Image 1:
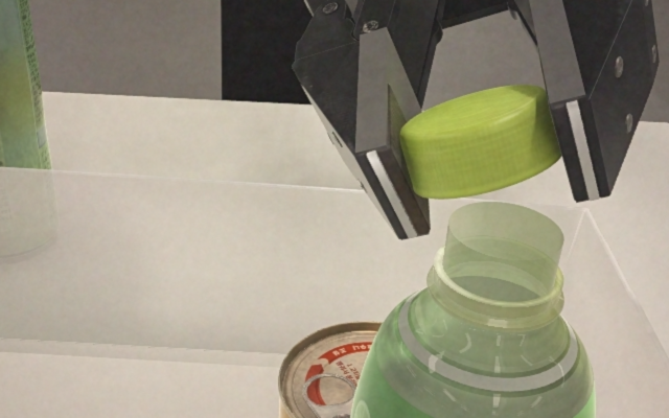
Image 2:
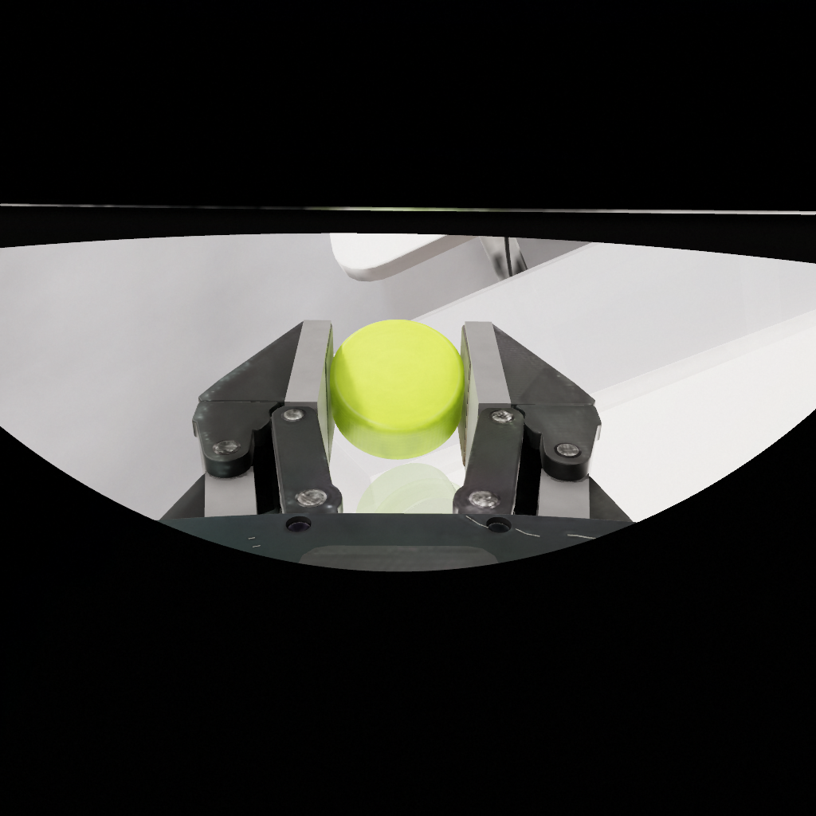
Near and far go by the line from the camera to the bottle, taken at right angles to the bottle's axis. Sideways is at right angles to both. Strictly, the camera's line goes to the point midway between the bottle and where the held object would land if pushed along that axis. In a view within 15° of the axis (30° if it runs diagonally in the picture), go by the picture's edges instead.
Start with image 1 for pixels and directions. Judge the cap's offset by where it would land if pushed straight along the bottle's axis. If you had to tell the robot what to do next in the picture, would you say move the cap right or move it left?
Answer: I'd say move it right.
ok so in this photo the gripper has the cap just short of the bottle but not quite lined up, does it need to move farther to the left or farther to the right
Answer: farther to the right
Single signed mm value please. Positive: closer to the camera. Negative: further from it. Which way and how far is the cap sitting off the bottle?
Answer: 15.2
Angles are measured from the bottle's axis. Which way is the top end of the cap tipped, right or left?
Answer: It's tipped left.
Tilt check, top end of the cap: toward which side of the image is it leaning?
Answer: Left
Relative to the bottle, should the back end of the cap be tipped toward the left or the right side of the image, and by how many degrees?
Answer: Toward the right side, 24 degrees
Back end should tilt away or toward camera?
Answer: toward
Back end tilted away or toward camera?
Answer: away
